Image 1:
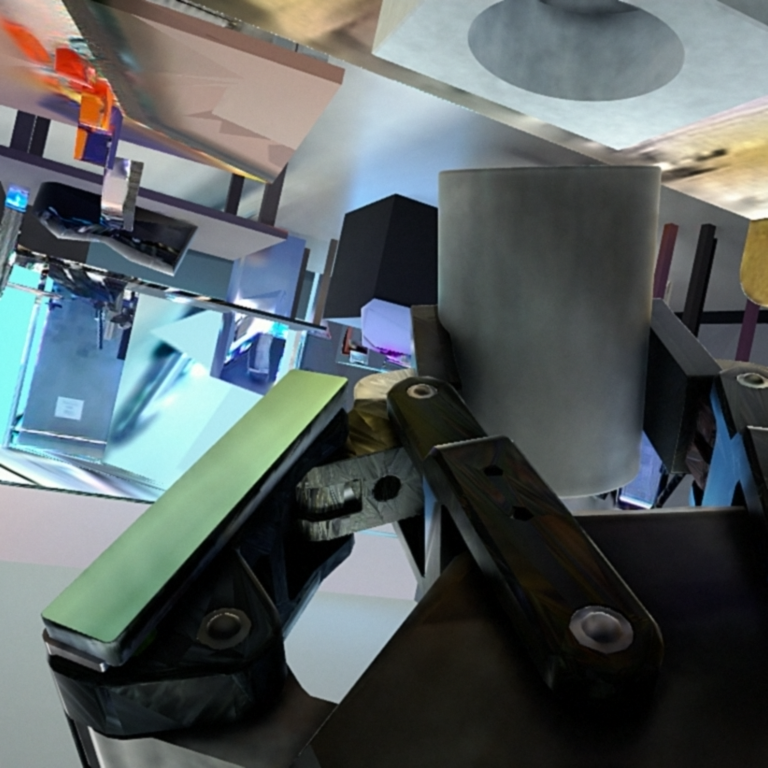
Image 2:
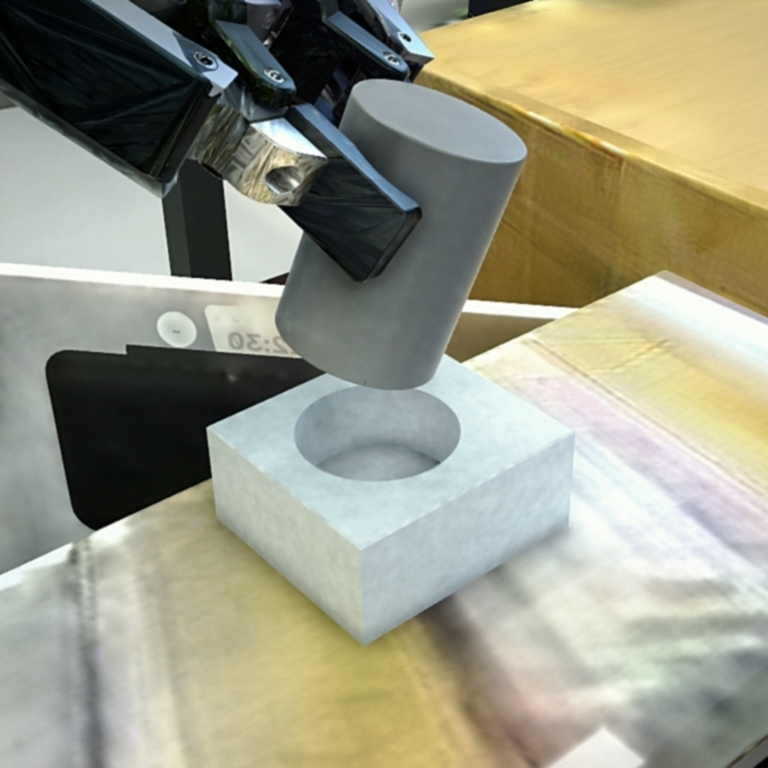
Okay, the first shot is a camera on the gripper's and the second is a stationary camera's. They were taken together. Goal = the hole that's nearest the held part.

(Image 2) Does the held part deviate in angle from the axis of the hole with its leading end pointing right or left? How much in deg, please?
20° left
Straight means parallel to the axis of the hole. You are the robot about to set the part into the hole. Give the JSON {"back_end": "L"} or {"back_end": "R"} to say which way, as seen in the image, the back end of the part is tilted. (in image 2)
{"back_end": "R"}
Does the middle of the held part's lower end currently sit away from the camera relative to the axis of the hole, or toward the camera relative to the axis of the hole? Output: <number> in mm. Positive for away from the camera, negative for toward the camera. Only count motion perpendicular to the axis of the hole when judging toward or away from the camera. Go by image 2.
1.8
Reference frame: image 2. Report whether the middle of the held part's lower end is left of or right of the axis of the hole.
Left
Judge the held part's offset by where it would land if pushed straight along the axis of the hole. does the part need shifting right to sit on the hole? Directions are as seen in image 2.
yes
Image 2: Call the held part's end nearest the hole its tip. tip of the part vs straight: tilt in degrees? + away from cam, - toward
-3°
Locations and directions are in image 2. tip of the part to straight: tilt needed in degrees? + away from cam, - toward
+3°
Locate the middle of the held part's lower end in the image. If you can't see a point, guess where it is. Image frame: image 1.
[546, 168]
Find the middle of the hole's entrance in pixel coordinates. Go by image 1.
[572, 53]
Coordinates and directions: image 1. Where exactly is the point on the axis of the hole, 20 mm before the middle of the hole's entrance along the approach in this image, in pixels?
[552, 148]
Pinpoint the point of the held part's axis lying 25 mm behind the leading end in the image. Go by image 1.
[542, 294]
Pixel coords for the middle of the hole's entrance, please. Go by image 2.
[377, 430]
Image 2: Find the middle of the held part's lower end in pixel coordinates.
[356, 342]
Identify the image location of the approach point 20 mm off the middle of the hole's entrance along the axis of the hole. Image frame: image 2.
[375, 365]
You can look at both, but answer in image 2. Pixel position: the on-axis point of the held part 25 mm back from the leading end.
[388, 256]
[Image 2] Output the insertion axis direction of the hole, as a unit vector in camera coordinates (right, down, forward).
[0.02, 0.83, 0.55]
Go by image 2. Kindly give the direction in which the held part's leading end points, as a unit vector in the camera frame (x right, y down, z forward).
[-0.33, 0.82, 0.47]
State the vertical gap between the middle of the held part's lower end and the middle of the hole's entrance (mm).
26.2
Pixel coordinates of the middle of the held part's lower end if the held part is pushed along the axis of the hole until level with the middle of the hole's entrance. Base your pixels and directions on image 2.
[359, 426]
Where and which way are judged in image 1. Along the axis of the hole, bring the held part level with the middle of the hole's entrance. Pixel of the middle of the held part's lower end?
[573, 41]
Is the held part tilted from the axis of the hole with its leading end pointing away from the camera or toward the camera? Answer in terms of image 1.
Toward
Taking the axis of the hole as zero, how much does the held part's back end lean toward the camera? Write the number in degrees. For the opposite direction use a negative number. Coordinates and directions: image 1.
-18
